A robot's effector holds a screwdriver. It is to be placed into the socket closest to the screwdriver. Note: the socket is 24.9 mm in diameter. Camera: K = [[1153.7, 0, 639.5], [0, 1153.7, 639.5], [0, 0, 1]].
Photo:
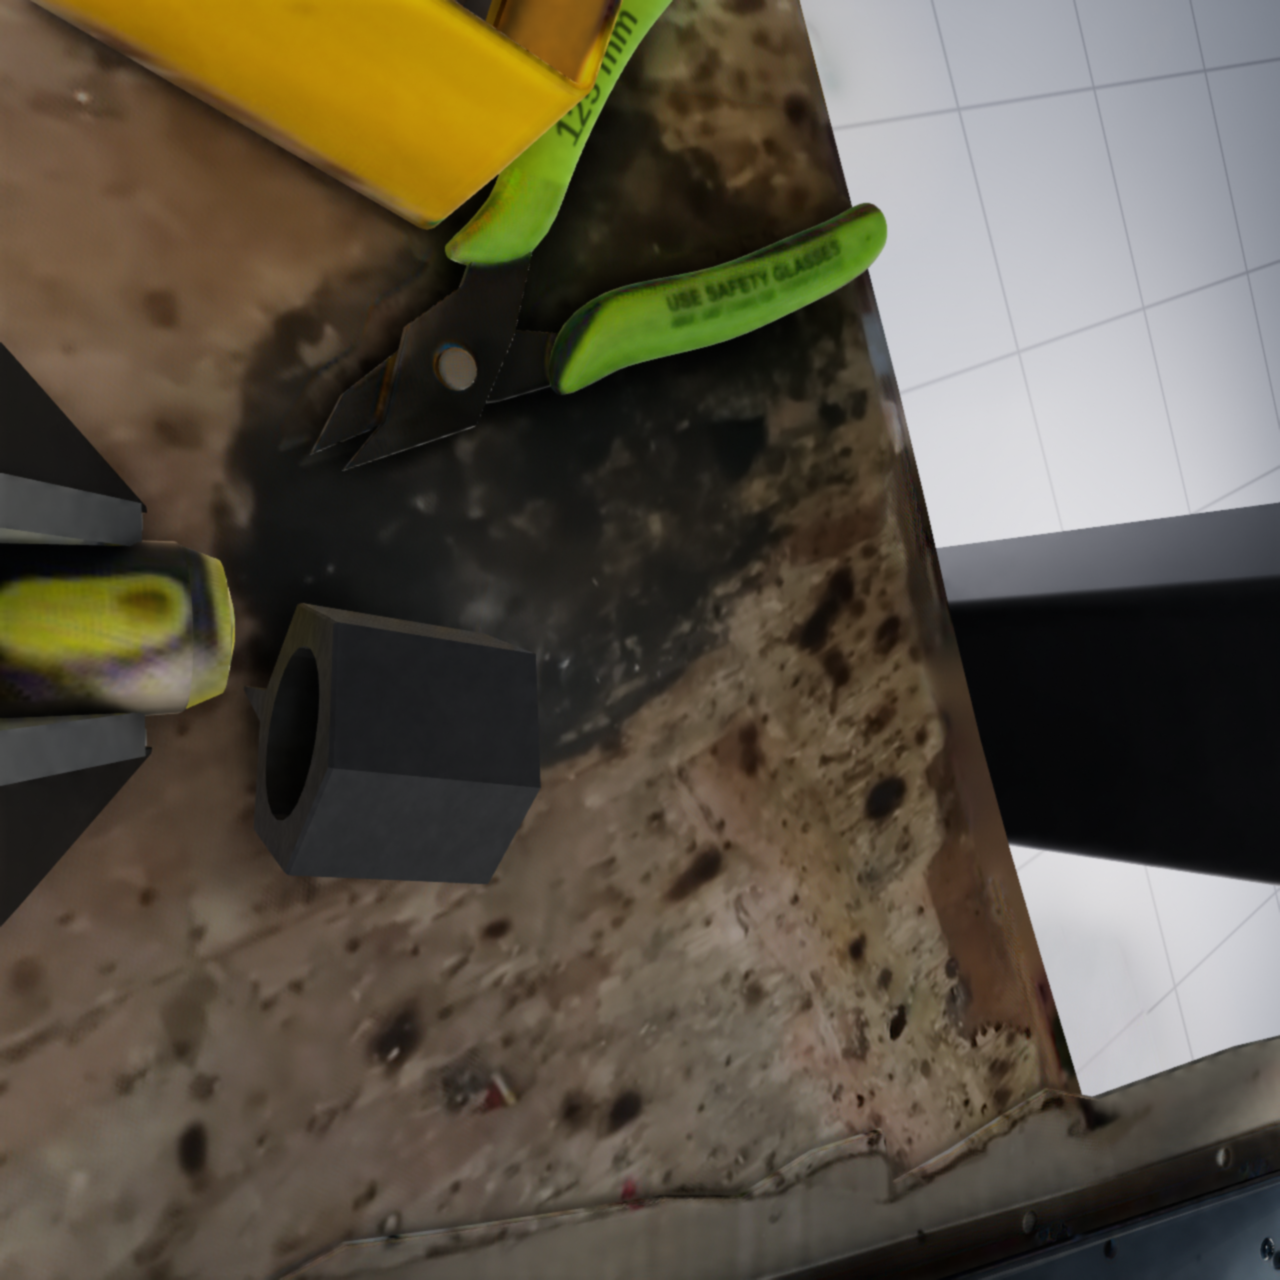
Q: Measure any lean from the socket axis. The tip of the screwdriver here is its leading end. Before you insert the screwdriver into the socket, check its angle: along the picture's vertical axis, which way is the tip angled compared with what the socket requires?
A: Up
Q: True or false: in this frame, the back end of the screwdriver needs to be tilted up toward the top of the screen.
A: True
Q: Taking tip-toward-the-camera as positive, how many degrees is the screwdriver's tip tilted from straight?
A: 2 degrees
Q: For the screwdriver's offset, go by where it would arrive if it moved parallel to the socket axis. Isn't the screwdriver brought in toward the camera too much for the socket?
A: No
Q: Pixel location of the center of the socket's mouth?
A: (291, 732)
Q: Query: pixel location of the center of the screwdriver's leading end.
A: (229, 626)
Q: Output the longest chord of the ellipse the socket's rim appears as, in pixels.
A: 177
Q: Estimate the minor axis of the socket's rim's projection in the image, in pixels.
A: 47
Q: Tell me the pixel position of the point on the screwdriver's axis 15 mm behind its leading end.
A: (113, 628)
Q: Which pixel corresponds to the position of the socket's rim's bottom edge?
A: (277, 820)
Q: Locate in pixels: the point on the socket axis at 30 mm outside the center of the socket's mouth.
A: (58, 707)
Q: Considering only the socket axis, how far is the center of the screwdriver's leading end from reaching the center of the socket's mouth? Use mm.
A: 9.8 mm
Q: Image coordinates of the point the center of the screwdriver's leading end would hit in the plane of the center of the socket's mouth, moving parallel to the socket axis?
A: (299, 637)
